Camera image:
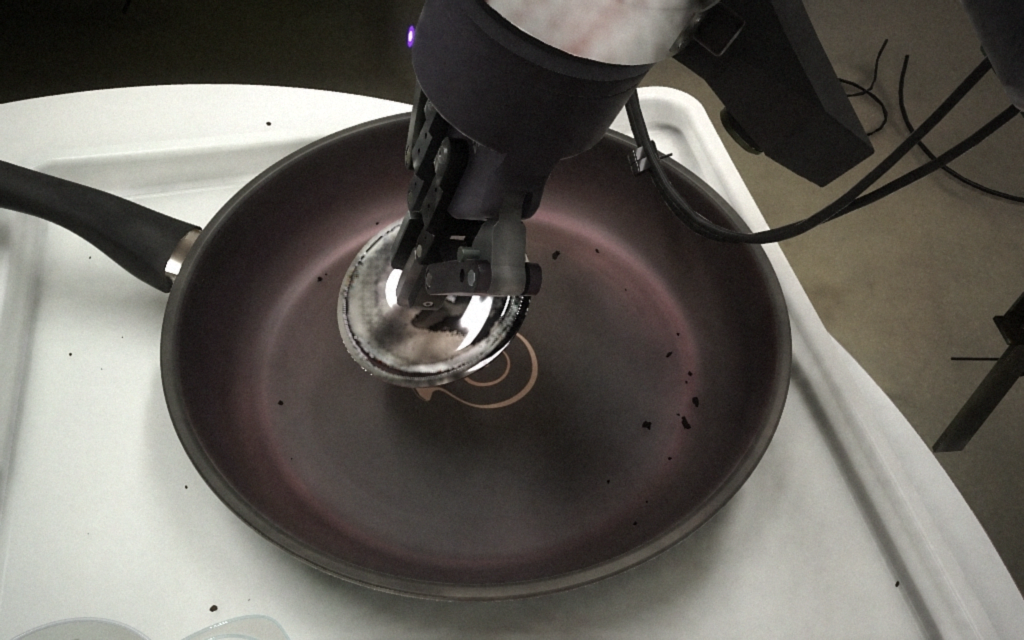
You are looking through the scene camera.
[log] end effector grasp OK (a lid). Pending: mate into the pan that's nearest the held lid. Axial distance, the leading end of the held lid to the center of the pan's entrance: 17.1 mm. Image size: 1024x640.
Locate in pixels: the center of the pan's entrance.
(479, 297)

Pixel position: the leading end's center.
(433, 293)

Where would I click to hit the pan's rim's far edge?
(468, 110)

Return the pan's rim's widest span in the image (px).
607

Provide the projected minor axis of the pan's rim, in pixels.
472

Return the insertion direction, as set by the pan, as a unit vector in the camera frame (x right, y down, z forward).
[-0.02, 0.63, 0.78]

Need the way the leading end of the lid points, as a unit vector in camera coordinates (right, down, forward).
[0.23, 0.43, 0.87]

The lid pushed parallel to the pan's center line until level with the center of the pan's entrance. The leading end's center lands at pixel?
(434, 316)

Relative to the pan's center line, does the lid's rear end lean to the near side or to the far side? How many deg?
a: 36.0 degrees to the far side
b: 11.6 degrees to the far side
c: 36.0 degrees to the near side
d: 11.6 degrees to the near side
d

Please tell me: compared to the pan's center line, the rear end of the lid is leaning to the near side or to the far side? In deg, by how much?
11.6 degrees to the near side

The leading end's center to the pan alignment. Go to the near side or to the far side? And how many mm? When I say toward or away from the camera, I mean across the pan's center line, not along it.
11.3 mm to the far side

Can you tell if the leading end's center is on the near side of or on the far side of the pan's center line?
Near side

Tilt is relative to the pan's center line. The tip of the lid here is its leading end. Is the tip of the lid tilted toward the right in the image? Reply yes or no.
yes
